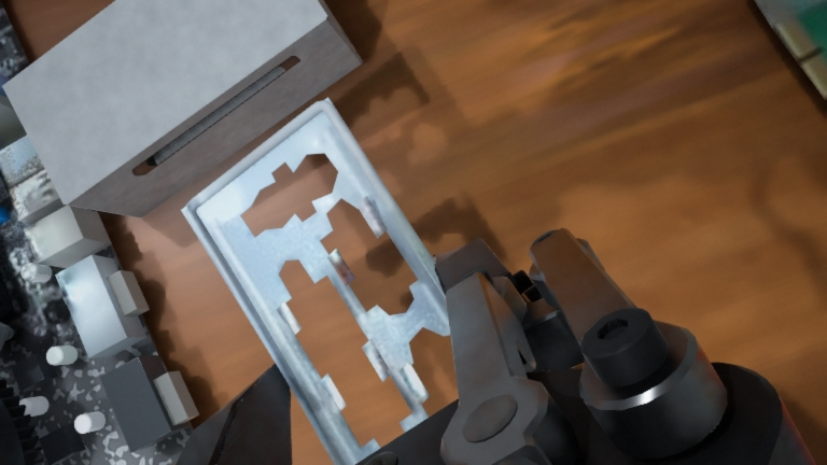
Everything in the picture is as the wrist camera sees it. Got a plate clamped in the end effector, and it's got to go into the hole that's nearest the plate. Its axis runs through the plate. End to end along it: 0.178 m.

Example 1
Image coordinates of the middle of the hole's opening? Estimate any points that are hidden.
(213, 117)
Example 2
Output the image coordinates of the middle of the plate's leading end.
(250, 151)
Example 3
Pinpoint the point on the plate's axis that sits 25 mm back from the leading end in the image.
(299, 227)
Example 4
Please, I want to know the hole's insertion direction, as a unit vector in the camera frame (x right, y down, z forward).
[-0.52, -0.83, 0.17]
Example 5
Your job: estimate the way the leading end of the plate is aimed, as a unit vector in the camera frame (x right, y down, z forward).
[-0.55, -0.82, 0.17]
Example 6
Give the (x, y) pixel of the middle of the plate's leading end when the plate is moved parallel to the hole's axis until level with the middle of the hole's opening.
(204, 73)
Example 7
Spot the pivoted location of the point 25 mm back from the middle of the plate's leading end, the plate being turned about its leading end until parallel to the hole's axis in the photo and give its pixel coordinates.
(296, 229)
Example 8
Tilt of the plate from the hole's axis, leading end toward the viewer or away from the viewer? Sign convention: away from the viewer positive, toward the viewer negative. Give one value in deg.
+0.1
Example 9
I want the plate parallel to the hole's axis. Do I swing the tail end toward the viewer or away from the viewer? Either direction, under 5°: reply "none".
none
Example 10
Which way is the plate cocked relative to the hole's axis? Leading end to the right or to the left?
Left
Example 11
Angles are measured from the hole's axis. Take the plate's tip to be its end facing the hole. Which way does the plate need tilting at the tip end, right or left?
Right
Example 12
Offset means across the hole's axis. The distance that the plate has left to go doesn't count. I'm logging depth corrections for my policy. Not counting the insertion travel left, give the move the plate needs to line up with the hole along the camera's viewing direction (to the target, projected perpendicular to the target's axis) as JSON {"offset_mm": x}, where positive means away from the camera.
{"offset_mm": 25}
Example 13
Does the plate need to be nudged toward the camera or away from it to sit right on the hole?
Away from it
